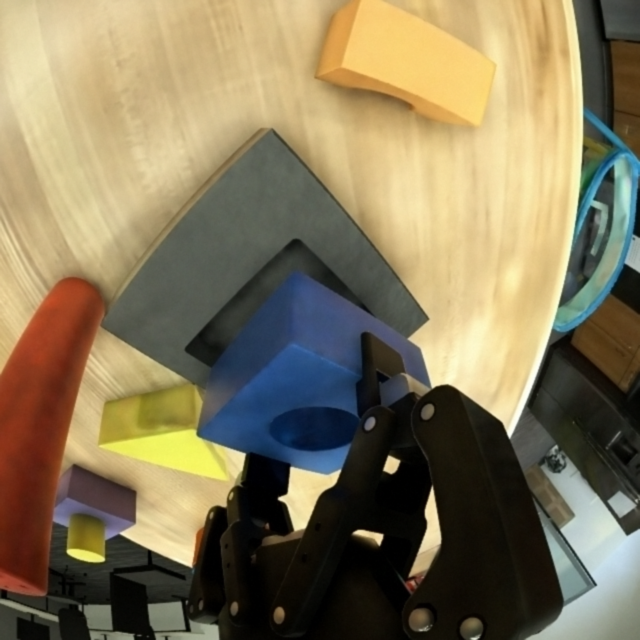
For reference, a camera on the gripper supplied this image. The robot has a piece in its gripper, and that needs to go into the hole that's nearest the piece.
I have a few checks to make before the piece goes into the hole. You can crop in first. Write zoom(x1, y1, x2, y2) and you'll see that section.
zoom(100, 130, 470, 500)
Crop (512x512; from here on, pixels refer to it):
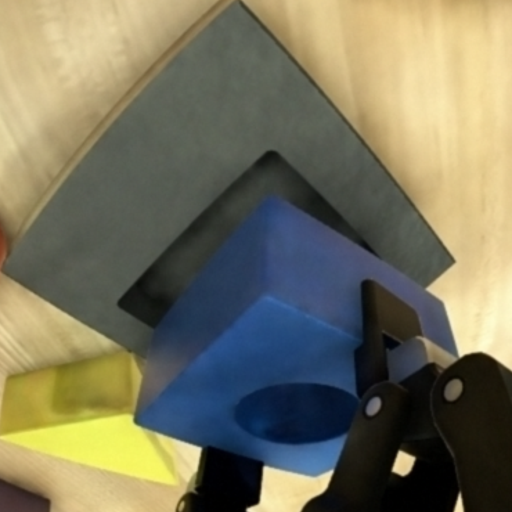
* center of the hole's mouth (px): (264, 290)
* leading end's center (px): (296, 320)
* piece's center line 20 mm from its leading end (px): (297, 368)
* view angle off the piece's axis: 49.5°
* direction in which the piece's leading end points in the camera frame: [-0.03, -0.67, 0.74]
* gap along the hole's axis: 19.9 mm
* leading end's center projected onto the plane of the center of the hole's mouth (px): (281, 286)
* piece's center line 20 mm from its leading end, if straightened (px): (313, 360)

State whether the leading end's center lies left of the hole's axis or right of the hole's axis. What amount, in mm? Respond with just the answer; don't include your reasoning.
right, 6.5 mm

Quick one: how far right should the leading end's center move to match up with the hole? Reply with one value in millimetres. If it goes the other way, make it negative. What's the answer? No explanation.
-6.5

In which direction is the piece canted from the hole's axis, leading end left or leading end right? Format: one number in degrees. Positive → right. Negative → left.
+16.5

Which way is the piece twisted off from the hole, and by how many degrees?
Counterclockwise, 13.1°

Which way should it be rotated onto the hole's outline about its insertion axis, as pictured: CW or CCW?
CW

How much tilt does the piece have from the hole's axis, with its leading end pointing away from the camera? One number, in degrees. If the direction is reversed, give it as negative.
-4.1
